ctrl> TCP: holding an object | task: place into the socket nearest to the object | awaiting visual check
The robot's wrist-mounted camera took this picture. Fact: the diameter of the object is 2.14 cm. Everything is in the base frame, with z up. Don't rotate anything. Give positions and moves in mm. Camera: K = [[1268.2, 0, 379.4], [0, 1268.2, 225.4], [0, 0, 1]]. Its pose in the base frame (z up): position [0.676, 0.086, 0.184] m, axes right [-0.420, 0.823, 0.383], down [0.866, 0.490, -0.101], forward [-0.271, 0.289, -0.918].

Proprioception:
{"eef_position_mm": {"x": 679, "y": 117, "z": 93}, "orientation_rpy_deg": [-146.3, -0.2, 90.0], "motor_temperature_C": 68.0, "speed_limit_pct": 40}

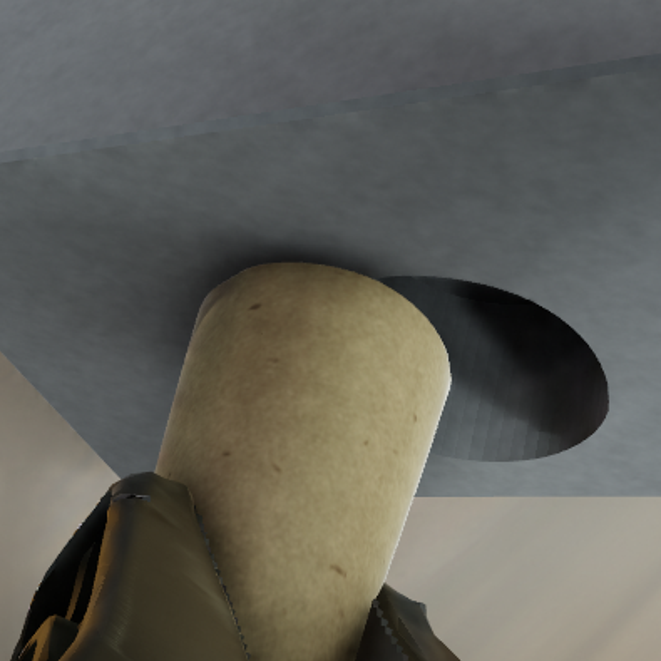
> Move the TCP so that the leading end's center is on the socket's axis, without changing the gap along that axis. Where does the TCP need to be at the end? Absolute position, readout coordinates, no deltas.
{"x": 678, "y": 127, "z": 96}
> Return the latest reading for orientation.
[-146.3, -0.2, 90.0]
